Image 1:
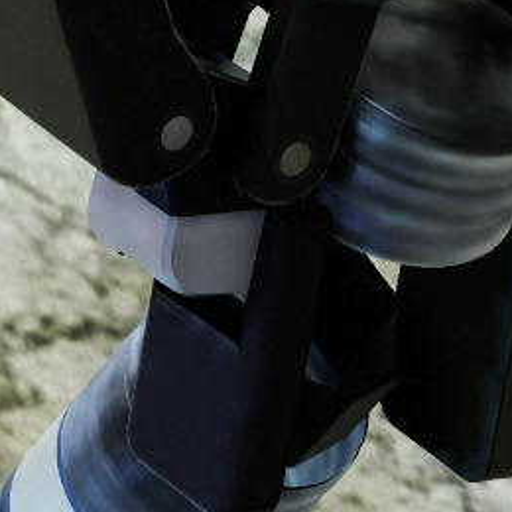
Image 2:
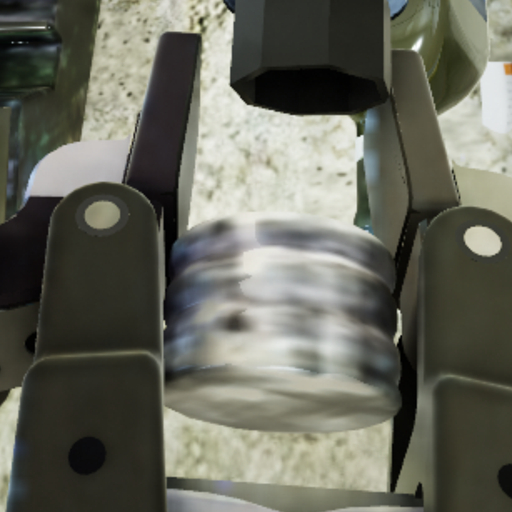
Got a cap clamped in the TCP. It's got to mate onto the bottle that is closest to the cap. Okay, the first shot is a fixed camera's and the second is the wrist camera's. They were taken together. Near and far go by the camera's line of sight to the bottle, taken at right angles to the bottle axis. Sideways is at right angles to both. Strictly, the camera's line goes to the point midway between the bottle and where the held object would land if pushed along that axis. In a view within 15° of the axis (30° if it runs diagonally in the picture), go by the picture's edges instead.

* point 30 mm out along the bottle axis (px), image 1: (443, 172)
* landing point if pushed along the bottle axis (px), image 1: (285, 292)
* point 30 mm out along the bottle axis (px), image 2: (304, 305)

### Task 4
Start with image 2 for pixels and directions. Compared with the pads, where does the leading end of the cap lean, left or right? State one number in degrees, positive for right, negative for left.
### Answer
0
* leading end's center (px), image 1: (385, 179)
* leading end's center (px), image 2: (281, 259)

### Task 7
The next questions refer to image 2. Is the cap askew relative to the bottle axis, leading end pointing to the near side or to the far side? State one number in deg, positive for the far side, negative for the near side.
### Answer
+16
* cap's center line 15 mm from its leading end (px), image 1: (431, 78)
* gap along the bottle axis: 24.5 mm
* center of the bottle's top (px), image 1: (319, 310)
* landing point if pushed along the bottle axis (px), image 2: (289, 84)
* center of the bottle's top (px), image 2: (311, 92)

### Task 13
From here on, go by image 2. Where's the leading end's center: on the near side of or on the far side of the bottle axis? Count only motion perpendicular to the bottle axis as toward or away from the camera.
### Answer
near side
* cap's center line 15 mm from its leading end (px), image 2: (276, 378)
